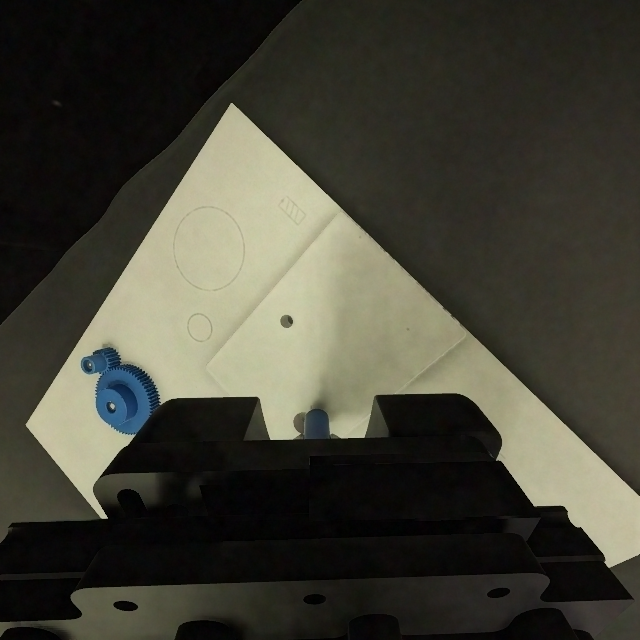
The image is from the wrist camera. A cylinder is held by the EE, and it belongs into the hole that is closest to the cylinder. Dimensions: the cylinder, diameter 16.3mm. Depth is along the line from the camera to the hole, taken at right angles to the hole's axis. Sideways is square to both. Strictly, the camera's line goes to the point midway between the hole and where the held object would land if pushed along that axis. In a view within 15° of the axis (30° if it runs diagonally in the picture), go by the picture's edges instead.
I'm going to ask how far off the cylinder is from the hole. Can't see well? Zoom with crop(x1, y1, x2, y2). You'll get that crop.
crop(260, 370, 360, 470)
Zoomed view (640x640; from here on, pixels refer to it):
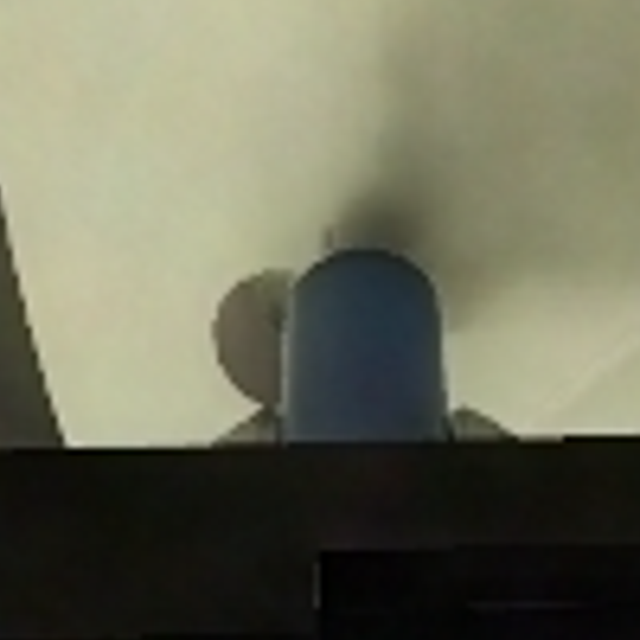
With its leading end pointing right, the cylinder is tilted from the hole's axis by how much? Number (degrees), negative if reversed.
-17
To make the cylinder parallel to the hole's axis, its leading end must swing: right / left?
right
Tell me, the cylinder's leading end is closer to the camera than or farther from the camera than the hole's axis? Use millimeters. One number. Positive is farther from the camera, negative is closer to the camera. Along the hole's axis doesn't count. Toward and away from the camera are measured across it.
-10.6
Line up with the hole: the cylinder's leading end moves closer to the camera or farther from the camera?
farther
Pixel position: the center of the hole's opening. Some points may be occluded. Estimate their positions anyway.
(285, 343)
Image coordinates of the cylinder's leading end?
(363, 311)
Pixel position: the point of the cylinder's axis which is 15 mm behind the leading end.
(364, 411)
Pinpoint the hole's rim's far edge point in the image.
(253, 403)
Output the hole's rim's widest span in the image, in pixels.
156 px
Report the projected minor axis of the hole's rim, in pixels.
134 px
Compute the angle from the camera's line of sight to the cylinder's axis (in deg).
37 degrees
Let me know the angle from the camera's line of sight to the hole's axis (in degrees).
34 degrees
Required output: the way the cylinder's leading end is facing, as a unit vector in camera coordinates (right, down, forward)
[-0.02, -0.27, 0.96]
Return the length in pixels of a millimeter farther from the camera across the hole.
8.1
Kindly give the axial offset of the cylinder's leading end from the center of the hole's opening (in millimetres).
3.6 mm
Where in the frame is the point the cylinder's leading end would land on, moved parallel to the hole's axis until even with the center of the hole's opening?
(371, 295)
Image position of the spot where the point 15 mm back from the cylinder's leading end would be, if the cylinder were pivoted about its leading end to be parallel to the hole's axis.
(323, 389)
